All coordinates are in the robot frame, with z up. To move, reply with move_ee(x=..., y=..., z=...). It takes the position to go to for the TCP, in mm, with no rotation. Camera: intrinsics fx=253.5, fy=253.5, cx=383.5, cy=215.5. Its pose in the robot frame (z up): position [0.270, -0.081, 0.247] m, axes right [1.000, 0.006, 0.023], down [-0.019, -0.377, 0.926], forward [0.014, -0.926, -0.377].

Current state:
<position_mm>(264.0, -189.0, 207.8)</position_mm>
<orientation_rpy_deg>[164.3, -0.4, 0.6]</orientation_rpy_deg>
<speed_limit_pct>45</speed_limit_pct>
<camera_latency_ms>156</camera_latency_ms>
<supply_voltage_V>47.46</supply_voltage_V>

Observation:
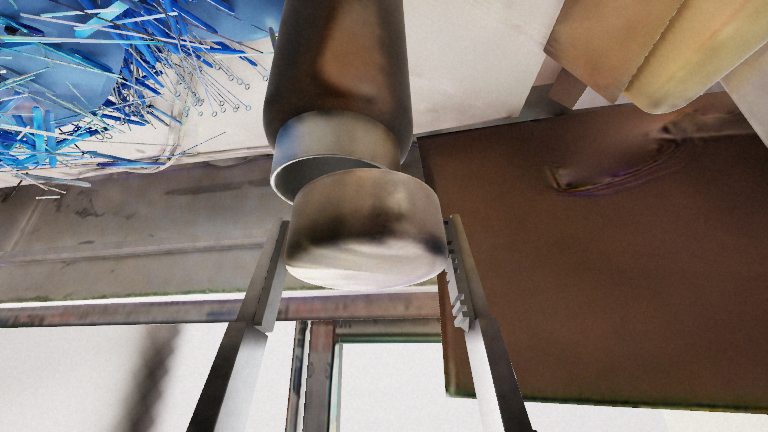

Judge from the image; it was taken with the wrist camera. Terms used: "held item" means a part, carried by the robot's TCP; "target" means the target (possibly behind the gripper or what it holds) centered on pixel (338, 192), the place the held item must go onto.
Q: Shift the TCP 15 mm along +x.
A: move_ee(x=279.0, y=-189.0, z=207.8)
